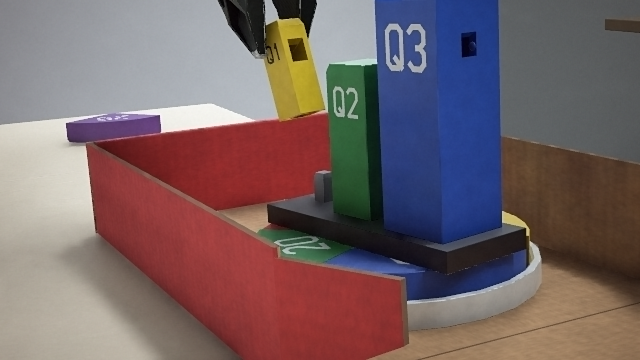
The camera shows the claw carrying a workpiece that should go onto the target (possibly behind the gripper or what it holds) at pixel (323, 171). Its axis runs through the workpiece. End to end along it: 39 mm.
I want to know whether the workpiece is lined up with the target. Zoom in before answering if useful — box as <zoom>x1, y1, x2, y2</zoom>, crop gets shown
<zoom>190, 20, 390, 220</zoom>
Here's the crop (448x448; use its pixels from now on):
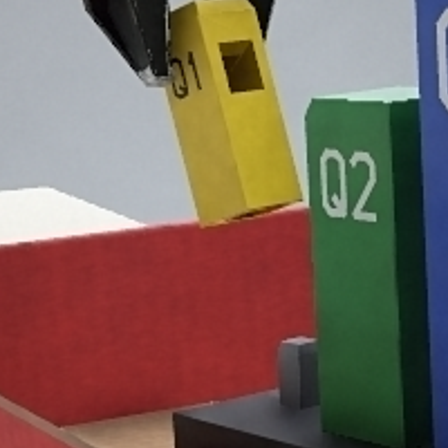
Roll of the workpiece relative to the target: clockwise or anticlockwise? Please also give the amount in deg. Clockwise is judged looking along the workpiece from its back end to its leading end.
5 deg anticlockwise
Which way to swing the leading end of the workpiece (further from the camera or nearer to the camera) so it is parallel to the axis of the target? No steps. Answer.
further
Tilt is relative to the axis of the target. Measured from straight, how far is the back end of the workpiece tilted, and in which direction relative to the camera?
13°, away from the camera
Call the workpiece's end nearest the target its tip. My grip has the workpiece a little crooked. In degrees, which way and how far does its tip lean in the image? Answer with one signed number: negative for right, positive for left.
-11°
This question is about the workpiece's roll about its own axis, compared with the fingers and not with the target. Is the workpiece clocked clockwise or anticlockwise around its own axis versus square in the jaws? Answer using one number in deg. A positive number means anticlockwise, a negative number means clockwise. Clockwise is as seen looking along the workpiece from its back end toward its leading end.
14
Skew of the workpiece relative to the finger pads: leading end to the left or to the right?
right
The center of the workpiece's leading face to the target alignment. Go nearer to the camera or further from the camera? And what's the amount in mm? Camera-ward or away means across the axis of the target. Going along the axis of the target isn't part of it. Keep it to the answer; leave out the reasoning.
0.2 mm further
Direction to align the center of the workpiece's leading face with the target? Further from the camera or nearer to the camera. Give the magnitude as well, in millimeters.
0.2 mm further
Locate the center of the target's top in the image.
(299,340)
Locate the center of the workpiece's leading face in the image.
(252,214)
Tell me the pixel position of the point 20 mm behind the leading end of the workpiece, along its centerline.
(225,107)
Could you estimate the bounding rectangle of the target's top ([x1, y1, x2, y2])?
[277, 335, 322, 344]
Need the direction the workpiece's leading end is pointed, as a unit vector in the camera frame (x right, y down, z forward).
[0.25, 0.97, -0.01]
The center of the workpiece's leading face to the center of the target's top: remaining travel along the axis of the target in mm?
23.8 mm
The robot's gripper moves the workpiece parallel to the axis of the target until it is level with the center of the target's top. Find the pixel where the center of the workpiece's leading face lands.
(260,342)
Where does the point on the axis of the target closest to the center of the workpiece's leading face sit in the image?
(292,211)
